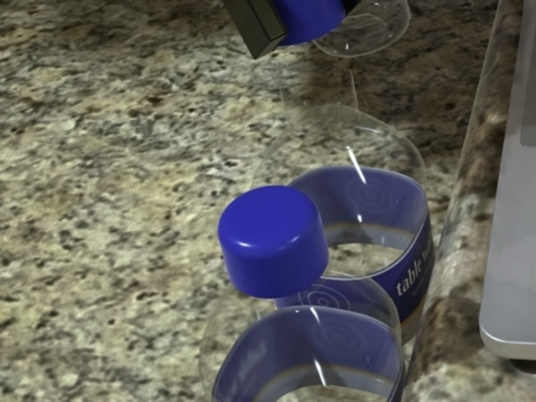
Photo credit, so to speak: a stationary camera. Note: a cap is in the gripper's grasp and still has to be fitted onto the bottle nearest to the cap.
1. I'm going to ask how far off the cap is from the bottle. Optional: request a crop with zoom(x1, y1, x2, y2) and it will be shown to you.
zoom(230, 0, 420, 190)
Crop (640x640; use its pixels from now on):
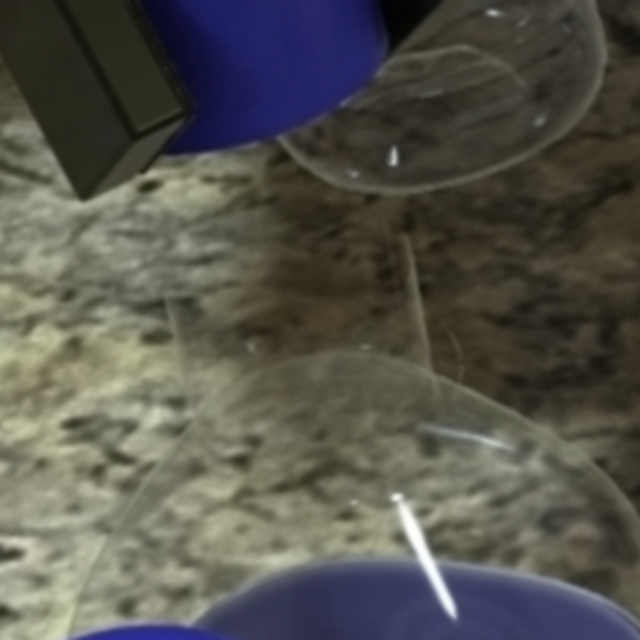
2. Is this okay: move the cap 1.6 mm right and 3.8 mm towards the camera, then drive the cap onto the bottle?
Not yet. Tilt the cap's top 3° right and 7° towards the camera, pivoting on its leading end. Then make that move, and slide it straight on.
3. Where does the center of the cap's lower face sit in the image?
x=233, y=79
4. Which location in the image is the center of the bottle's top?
x=288, y=272
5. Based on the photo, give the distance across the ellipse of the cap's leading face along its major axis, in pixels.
316 px
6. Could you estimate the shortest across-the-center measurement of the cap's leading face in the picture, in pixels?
133 px
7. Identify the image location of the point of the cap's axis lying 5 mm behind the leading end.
x=222, y=34
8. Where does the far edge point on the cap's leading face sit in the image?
x=222, y=15
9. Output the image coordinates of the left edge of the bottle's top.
x=163, y=297
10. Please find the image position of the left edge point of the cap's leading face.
x=80, y=118
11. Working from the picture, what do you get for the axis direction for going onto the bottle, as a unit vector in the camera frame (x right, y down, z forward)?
[0.18, 0.74, 0.64]
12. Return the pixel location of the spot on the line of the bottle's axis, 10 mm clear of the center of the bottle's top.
x=272, y=191
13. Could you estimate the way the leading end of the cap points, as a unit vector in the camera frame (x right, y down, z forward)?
[0.24, 0.81, 0.54]
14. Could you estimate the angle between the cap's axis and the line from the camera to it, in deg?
65°
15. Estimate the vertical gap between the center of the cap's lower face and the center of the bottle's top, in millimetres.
21.3 mm
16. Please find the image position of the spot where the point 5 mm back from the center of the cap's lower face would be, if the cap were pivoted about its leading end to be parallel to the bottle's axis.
x=225, y=36
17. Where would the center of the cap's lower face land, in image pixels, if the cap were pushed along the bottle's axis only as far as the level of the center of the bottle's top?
x=268, y=254
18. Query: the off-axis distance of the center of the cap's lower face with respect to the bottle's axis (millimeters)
4.1 mm
